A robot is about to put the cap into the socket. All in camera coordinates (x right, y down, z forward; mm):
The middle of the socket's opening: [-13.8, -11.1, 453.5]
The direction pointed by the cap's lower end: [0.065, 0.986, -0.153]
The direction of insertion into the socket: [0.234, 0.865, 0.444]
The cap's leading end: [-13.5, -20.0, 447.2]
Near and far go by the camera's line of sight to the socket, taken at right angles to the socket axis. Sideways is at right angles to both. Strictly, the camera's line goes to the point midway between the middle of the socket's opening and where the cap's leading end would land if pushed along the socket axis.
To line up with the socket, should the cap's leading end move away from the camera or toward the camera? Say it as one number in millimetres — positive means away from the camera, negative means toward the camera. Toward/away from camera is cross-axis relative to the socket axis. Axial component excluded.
1.9
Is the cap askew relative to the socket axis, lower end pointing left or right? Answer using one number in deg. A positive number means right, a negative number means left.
-12
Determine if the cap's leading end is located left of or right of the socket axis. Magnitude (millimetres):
Right, 2.6 mm
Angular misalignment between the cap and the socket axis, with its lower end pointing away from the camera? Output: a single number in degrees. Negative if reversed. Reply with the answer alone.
-35
